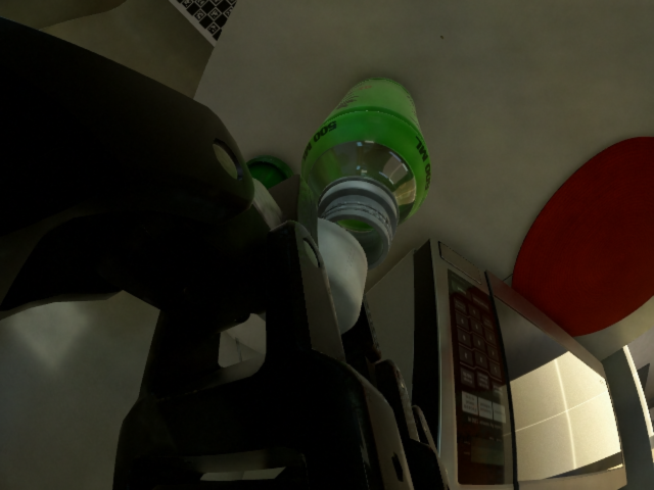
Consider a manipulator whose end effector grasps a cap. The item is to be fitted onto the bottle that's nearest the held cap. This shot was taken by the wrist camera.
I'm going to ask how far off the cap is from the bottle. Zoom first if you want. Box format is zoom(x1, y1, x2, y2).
zoom(260, 110, 460, 310)
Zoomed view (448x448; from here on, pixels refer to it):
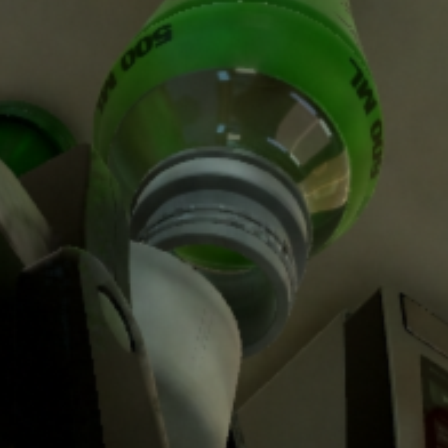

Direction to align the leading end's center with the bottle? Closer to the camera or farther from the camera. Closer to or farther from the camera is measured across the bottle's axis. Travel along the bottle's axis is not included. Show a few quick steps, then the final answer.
Leading end at (122, 333), bottle at (206, 303)
Gap along the axis ≈ 17.8 mm
Pushed straight on, it lands at (151, 252)
Its miss has a component of 34.3 px closer to the camera
Scale that way ≈ 5.33 px/mm
Offset = 34.3 / 5.33 = 6.4 mm
=> Farther

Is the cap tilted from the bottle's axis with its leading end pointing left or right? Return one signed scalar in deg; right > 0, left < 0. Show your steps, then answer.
Leading end at (122, 333)
10 mm back along its center line: (101, 391)
If it were straight, that would be at (102, 391)
The difference has a component of 0.5 px left
At about 8.79 px/mm, that's 0.5 / 8.79 = 0.1 mm
Its rear end leans asin(0.1 / 10) = 1° that way, so its leading end points right
=> 1
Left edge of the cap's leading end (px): (10, 300)
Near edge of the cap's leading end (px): (143, 238)
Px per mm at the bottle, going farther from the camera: 5.1
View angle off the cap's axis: 45°
